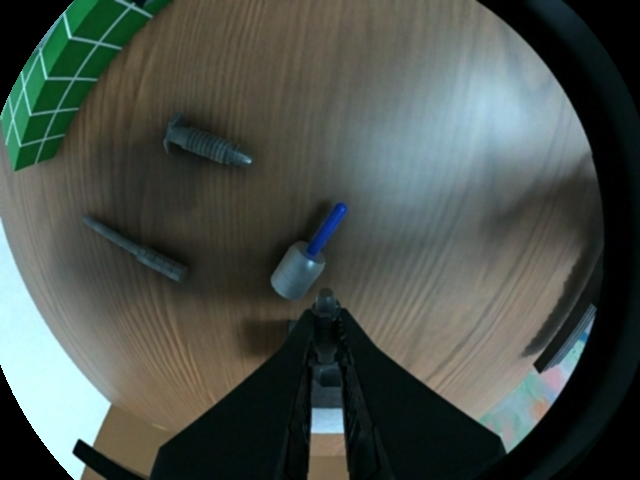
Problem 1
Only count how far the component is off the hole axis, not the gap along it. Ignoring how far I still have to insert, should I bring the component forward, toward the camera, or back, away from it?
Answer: I should bring it back.

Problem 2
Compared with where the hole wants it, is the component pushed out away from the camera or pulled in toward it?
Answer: Pulled in

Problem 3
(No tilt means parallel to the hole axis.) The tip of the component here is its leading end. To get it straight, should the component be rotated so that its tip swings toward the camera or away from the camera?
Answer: Toward the camera

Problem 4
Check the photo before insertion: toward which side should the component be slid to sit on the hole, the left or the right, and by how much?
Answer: The right, 5.6 mm

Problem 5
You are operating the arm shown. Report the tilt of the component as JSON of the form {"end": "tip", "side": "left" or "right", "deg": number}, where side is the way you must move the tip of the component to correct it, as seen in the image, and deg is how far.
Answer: {"end": "tip", "side": "left", "deg": 4}

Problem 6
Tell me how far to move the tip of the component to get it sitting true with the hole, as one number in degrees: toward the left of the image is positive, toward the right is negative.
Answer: 4°
